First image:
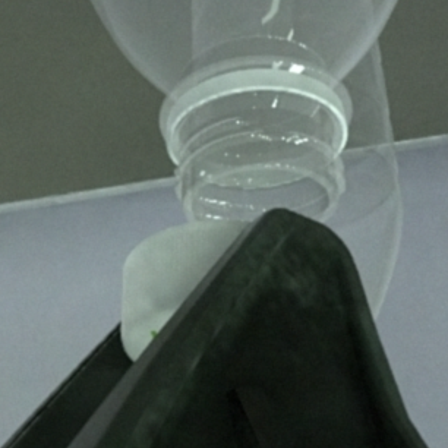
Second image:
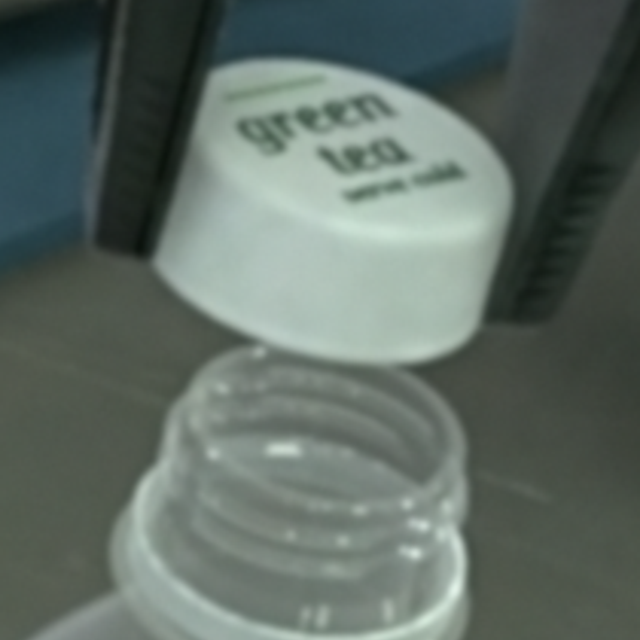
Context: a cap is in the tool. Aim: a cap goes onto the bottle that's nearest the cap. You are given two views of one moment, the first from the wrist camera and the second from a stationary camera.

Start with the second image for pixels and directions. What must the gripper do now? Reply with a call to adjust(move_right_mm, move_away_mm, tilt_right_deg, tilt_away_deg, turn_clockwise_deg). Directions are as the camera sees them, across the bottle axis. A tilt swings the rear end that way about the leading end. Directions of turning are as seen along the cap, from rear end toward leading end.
adjust(4.5, -4.4, -4, -5, 0)
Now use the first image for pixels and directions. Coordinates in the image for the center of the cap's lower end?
(222, 276)
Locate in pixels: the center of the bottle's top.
(259, 206)
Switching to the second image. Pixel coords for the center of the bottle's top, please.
(326, 423)
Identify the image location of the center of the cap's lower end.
(310, 268)
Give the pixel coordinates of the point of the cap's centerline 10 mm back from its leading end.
(341, 168)
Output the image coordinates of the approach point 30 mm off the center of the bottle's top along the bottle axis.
(395, 133)
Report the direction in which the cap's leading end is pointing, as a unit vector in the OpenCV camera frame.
[-0.25, 0.78, 0.57]
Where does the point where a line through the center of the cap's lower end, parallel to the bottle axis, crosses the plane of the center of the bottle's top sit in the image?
(283, 383)
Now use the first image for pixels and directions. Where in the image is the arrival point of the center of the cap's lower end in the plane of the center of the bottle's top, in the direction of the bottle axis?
(220, 206)
